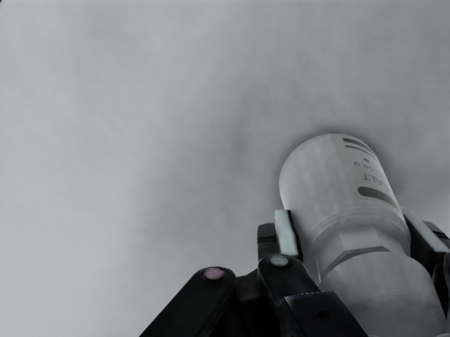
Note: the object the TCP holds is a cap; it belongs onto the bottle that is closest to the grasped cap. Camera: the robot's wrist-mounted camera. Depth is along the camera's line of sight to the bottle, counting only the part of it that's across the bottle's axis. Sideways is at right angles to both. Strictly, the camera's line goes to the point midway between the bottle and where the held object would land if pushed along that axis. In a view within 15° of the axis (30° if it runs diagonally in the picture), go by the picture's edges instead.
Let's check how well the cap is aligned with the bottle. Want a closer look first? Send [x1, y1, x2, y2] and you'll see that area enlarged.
[250, 137, 450, 337]
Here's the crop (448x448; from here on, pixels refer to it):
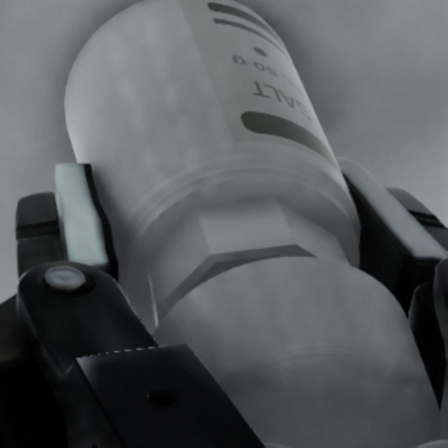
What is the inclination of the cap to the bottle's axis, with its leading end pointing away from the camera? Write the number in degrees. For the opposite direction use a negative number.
1
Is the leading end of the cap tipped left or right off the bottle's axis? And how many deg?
left, 2 degrees
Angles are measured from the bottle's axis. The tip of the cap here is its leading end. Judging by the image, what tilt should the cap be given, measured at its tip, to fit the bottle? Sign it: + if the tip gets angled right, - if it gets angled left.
2°
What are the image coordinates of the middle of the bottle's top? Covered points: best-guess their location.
[259, 326]
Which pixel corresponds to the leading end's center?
[275, 367]
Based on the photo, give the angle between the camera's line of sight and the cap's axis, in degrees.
45 degrees
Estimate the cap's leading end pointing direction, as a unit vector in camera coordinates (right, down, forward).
[0.03, -0.44, 0.90]
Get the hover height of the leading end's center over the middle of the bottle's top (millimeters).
10.0 mm
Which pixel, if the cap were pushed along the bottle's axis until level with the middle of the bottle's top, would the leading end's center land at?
[256, 313]
